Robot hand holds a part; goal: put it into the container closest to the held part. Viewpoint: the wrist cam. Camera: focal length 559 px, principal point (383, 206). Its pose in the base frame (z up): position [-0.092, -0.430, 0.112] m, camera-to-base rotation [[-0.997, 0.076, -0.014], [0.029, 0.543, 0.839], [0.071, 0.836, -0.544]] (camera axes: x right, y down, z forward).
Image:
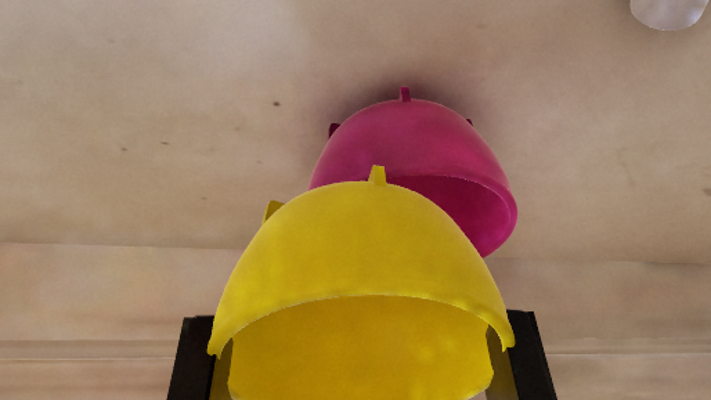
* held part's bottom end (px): (357, 230)
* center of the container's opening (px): (410, 234)
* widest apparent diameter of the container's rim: 200 px
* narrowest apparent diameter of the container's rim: 100 px
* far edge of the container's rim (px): (410, 277)
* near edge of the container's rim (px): (409, 175)
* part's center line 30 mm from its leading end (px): (362, 349)
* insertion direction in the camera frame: [-0.07, -0.84, 0.54]
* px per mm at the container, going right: 3.6
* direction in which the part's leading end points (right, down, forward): [-0.06, -0.76, 0.65]
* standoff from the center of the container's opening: 10 mm
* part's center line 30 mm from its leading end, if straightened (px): (364, 356)
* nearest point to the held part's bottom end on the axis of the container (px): (414, 266)
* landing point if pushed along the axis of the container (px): (355, 195)
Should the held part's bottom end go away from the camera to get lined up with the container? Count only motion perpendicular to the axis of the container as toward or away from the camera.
yes
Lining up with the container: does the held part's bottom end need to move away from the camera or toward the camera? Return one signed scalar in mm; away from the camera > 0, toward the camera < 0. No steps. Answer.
21
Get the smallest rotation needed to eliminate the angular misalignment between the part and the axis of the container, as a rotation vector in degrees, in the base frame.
[-8, 0, 0]
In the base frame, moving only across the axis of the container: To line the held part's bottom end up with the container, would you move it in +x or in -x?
-x
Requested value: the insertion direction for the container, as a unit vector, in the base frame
[0.00, 0.00, -1.00]
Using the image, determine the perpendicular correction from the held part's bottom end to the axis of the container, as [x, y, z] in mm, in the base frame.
[-13.5, 20.8, 0.0]
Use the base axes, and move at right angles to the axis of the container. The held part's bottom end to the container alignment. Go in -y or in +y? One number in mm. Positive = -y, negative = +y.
-21
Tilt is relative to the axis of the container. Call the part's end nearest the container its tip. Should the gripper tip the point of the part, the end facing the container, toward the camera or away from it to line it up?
Toward the camera
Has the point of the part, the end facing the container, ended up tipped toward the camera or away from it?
Away from it
